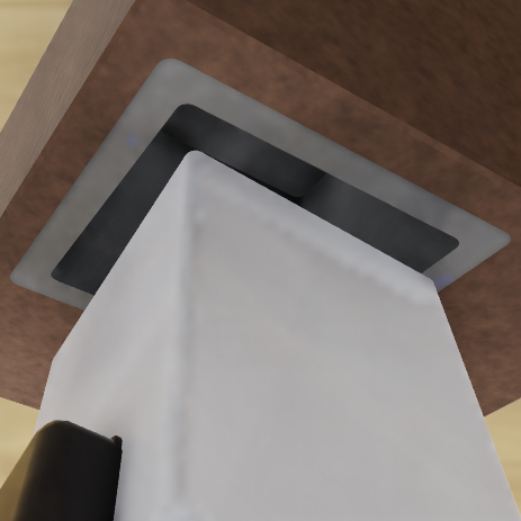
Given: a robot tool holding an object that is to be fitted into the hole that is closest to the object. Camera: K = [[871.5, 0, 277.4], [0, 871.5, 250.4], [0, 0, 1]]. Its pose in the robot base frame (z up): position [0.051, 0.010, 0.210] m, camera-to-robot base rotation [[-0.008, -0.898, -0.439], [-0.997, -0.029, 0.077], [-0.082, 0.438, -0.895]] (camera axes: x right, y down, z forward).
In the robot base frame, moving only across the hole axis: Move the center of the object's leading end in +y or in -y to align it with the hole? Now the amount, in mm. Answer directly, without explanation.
0 mm
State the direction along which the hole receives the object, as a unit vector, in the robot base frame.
[0.43, 0.00, -0.90]
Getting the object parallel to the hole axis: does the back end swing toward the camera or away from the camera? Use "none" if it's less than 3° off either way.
away
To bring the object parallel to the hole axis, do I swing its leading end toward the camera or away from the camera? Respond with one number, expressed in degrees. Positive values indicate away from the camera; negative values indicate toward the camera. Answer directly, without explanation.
-21
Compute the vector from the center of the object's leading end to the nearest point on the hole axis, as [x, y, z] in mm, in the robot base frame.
[0.5, 0.3, 0.2]
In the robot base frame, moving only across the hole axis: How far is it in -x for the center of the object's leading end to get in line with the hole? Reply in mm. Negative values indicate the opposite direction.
-1
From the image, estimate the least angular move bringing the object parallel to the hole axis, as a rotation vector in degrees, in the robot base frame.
[-7, -20, -4]
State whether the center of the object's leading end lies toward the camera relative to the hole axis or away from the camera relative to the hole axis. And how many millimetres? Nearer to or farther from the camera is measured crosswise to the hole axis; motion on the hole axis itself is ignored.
away, 1 mm
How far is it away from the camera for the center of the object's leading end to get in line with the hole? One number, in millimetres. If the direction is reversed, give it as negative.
-1
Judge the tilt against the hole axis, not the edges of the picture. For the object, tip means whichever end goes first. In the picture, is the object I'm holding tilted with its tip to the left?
Yes
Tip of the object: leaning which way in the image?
Left
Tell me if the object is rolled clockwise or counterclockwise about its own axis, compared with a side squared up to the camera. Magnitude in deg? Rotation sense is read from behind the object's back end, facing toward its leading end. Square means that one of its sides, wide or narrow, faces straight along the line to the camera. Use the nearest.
clockwise, 34°
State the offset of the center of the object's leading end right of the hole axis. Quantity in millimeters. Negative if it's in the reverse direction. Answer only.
0
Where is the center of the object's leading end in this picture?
(240, 320)
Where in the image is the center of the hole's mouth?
(244, 260)
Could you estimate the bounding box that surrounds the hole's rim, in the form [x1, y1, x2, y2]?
[47, 99, 464, 370]
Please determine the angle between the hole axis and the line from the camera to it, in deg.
53°
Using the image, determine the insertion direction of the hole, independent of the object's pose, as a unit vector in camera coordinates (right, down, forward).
[0.07, -0.78, 0.62]
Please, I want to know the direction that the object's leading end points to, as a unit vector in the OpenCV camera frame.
[-0.06, -0.53, 0.85]
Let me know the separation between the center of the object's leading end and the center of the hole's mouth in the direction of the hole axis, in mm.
9 mm
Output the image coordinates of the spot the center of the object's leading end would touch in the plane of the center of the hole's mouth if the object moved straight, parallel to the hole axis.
(247, 263)
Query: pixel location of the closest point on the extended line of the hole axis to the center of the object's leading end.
(238, 318)
